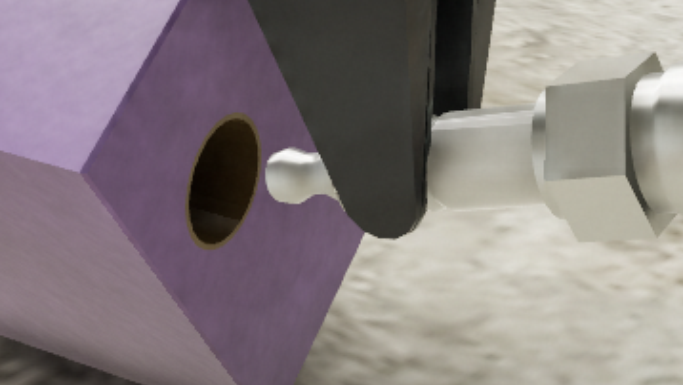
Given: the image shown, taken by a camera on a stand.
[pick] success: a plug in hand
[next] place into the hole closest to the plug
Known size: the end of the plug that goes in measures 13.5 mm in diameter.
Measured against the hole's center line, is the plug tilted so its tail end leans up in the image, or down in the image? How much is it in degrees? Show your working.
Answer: Leading end at (279,176)
30 mm back along its center line: (523,155)
If it were straight, that would be at (530,242)
The difference has a component of 81.2 px up in the image
At about 9.74 px/mm, that's 81.2 / 9.74 = 8.3 mm
Its tail end leans asin(8.3 / 30) = 16° that way, so its leading end points down in the image
Answer: Up, 16°
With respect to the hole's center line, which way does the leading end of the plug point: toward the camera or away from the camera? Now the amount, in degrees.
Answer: Away, 9°
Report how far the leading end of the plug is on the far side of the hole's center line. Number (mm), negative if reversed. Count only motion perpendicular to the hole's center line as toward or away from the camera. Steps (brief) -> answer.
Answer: Leading end at (279,176), hole at (224,181)
Gap along the axis ≈ 13.7 mm
Pushed straight in, it lands at (177,150)
Its miss has a component of 53.5 px toward the camera
Scale that way ≈ 4.16 px/mm
Offset = 53.5 / 4.16 = 12.9 mm
Answer: -12.9
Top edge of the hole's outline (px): (241,119)
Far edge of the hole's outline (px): (254,189)
